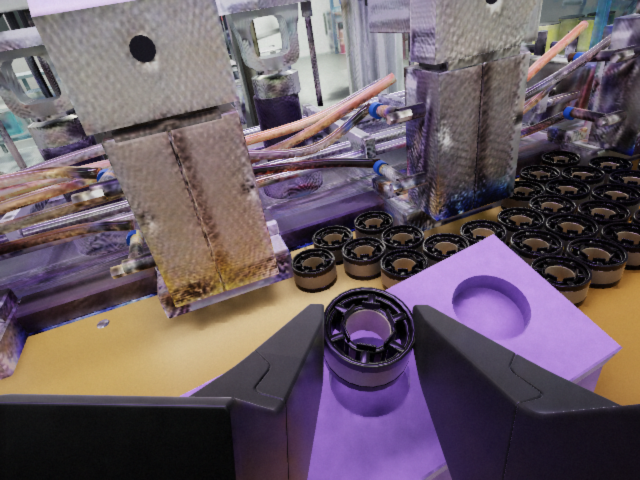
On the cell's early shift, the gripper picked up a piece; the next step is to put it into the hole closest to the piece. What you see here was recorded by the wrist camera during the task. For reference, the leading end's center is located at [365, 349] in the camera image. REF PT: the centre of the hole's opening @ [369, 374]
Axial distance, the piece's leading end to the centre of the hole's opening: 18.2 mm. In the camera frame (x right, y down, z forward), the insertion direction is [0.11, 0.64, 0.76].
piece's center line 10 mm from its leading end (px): [367, 331]
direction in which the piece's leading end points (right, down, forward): [0.01, 0.71, 0.71]
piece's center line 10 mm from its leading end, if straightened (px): [364, 334]
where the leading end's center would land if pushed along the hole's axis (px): [366, 373]

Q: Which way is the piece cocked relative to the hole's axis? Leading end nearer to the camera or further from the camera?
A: nearer

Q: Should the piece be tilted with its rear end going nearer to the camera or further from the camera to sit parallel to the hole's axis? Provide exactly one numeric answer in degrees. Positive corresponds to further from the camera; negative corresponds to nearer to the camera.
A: -5

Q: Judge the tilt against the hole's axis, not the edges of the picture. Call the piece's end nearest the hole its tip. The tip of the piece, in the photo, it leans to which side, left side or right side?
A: left

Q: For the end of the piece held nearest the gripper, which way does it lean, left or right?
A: right
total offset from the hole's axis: 1.1 mm
